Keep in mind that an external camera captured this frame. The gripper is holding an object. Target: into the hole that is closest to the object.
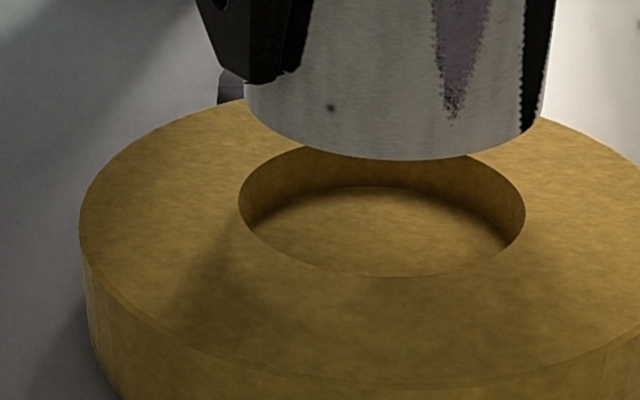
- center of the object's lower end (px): (392, 89)
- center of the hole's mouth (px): (381, 199)
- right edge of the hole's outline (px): (525, 207)
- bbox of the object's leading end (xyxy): [244, 33, 542, 160]
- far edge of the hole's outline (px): (384, 138)
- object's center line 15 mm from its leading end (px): (395, 25)
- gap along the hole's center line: 27.6 mm
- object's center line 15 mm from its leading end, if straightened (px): (396, 24)
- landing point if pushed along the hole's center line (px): (386, 199)
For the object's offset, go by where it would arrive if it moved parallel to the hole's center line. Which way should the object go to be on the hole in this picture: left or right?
left
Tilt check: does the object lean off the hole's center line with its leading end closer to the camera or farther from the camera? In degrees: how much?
farther, 2°
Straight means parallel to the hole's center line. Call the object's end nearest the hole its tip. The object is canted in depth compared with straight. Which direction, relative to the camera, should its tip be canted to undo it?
Toward the camera
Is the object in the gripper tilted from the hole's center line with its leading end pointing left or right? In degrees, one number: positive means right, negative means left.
0
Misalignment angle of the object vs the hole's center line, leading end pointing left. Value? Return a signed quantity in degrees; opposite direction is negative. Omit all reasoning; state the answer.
0
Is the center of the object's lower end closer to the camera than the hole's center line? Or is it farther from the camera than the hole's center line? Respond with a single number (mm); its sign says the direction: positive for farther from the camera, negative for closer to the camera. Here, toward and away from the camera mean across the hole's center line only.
0.2
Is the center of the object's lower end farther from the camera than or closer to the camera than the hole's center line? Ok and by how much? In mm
farther, 0.2 mm
